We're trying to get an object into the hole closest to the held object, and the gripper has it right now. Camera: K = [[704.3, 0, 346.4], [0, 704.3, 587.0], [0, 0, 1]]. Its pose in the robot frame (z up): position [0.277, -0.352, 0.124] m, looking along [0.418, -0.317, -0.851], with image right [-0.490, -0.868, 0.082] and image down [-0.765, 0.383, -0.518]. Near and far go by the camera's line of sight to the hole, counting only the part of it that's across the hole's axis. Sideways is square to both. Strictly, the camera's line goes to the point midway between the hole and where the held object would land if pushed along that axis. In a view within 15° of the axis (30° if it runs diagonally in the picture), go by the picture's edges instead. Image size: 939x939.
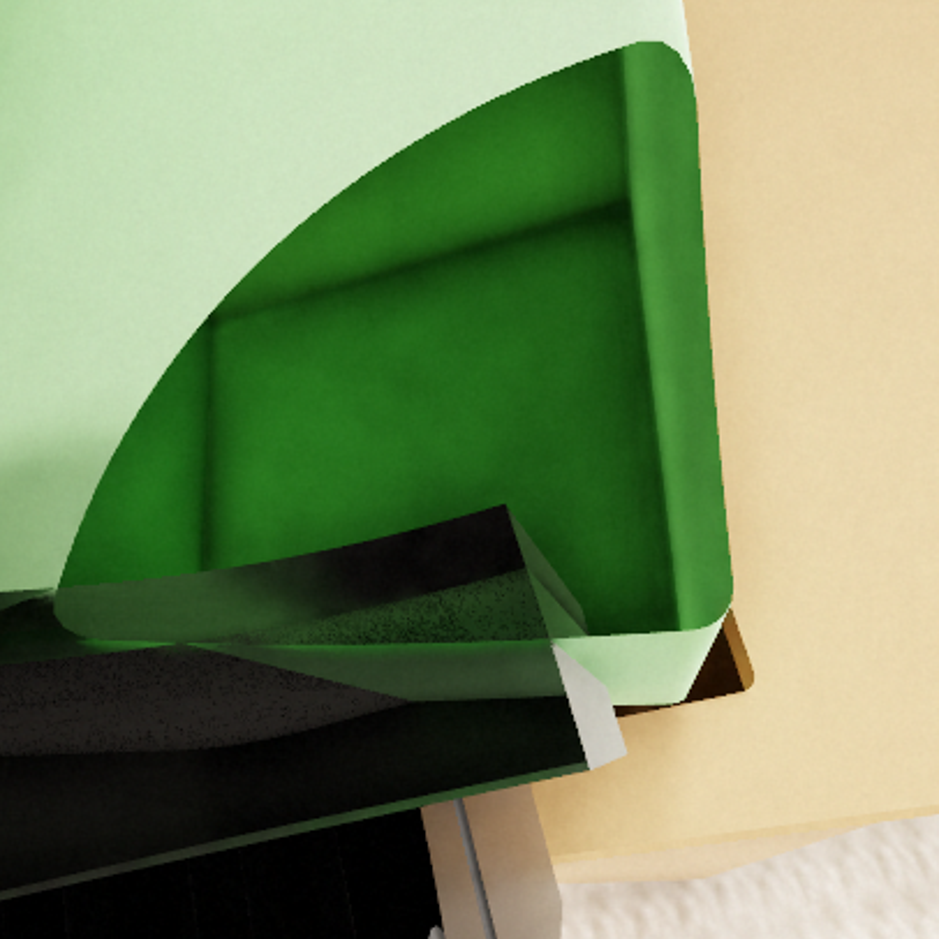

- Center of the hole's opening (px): (386, 494)
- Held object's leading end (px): (401, 473)
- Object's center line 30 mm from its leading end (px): (147, 202)
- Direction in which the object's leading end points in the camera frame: [0.40, 0.20, 0.89]
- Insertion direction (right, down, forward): [0.46, 0.18, 0.87]
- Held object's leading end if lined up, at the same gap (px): (377, 488)
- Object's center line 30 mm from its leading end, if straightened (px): (102, 234)
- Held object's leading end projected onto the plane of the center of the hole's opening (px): (410, 480)

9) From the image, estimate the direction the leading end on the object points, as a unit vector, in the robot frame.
[0.02, -0.55, -0.83]

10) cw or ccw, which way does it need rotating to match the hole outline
ccw

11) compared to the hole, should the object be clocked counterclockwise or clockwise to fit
counterclockwise

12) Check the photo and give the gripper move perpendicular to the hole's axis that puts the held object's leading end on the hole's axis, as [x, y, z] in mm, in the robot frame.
[0.5, 1.7, -1.3]

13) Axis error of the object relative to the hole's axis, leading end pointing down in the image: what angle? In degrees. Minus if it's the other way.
3.8

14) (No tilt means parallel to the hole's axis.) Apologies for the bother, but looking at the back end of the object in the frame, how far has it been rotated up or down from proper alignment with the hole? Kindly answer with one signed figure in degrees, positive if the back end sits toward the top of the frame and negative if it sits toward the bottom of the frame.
+3.8°

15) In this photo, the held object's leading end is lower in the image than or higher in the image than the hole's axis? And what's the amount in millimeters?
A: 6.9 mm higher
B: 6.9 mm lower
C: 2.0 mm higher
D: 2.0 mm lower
C

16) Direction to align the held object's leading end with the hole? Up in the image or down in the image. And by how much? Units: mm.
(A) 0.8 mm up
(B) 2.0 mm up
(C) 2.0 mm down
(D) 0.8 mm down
C

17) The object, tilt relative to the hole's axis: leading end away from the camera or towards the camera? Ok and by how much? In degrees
Away, 2.3°

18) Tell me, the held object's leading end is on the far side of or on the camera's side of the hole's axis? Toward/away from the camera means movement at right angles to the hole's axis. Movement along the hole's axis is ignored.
Camera's side

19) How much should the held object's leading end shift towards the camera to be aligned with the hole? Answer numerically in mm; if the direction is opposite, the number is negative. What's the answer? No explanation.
-1.0

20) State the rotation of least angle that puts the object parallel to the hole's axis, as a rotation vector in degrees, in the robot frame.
[-4, 1, -1]

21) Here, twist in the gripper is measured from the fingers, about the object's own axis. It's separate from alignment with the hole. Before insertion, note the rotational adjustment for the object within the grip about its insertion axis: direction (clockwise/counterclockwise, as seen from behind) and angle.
Counterclockwise, 12.0°

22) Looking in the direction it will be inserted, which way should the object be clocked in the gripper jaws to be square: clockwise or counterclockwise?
Counterclockwise
